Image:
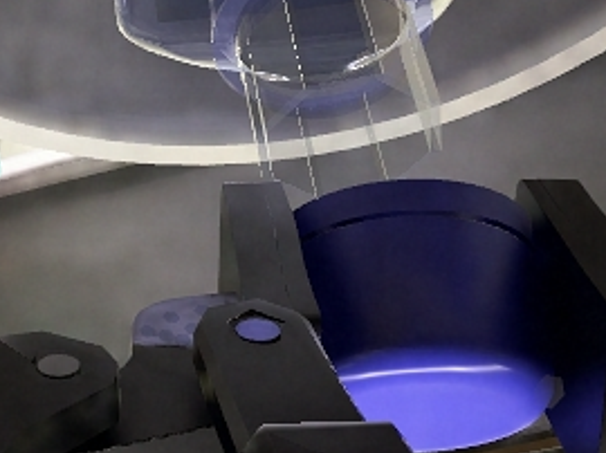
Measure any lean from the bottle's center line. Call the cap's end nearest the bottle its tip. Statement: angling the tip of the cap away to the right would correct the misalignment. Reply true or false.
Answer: false

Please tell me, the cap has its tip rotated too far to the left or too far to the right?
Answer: Too far to the right.

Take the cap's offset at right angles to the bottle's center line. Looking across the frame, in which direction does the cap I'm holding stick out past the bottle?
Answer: To the right.

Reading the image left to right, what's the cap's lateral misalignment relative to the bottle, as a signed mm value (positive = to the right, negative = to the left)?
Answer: +2.9 mm

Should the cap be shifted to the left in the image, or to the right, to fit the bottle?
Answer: It should be shifted to the left.

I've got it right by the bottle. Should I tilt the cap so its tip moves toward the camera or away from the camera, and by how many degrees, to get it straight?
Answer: Tip away from the camera, 10°

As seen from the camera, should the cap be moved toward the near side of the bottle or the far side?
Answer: far

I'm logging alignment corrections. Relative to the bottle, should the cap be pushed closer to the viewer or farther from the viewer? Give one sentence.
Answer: It should be pushed farther from the viewer.

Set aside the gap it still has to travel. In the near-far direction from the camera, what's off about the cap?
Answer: It's too near the camera.
